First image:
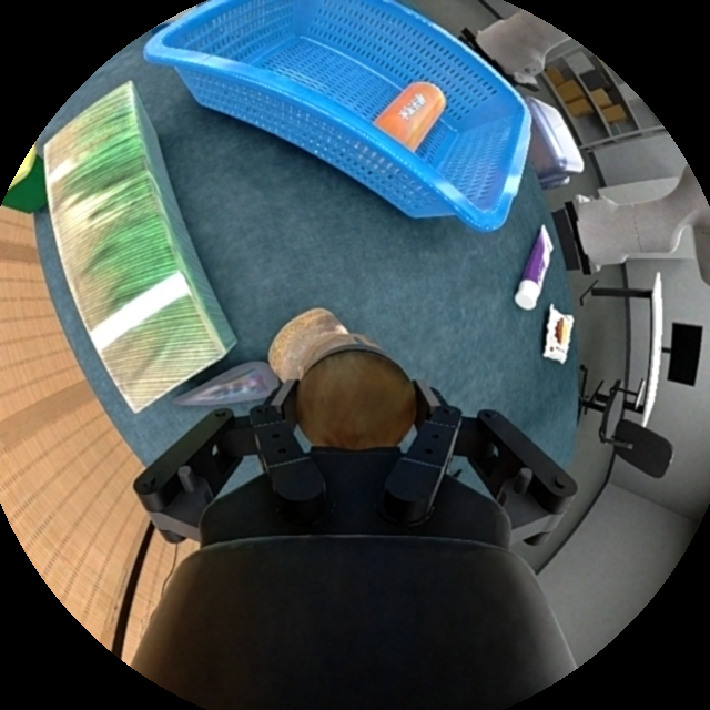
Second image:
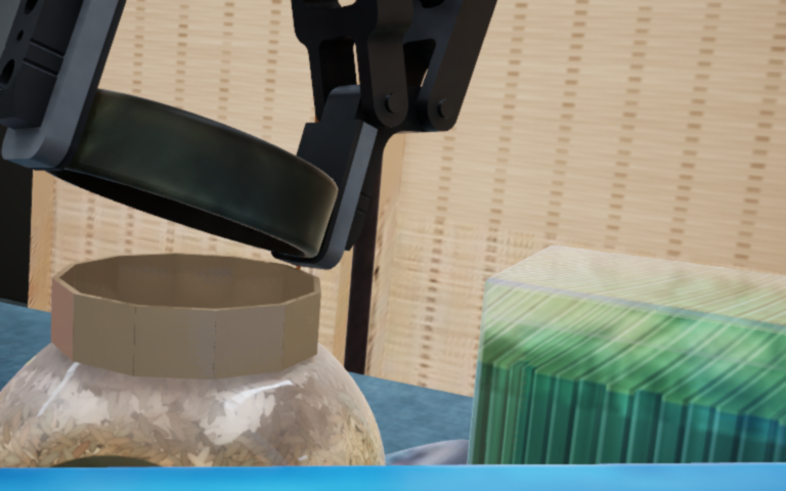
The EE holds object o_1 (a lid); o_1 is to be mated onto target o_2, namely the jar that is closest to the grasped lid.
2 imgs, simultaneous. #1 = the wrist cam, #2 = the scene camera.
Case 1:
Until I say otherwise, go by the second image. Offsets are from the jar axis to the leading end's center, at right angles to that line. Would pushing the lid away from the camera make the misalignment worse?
Yes
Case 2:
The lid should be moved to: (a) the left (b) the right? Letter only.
b
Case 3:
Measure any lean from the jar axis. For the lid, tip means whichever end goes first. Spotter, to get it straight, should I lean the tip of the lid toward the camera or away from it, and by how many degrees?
Away from the camera, 13.1°
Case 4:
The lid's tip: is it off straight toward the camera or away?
Toward, by 13.1°.
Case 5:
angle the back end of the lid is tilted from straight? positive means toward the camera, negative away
-13.1°
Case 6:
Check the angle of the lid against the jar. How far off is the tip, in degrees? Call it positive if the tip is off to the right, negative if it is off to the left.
-16.1°
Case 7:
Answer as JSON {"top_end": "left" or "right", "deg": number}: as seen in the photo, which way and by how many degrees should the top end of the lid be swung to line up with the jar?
{"top_end": "left", "deg": 16.1}
